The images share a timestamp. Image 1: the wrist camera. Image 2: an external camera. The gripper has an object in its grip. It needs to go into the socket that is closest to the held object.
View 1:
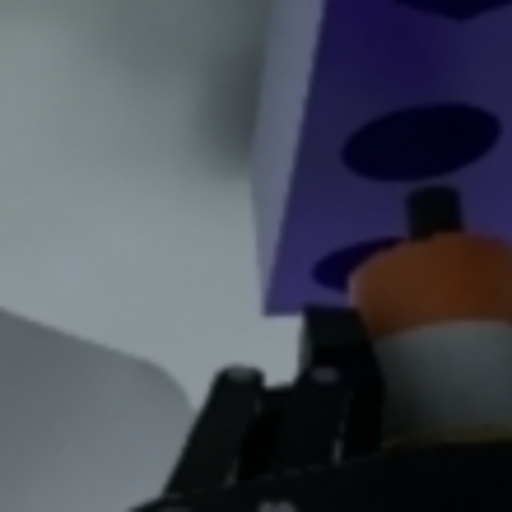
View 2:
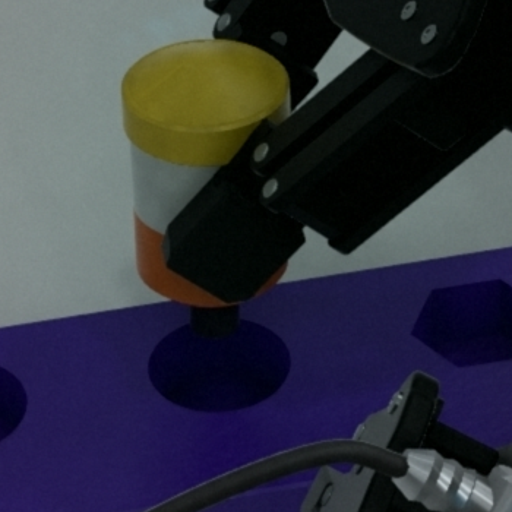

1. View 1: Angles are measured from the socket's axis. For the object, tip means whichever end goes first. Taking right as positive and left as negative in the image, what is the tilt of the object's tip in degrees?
3°

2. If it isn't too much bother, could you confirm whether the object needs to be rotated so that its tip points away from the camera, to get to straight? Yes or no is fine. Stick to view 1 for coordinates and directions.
No

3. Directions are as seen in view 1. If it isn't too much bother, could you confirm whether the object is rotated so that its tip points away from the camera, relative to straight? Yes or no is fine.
Yes

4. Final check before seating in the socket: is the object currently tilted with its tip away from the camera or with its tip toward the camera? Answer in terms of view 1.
It is tilted with its tip 3° away from the camera.
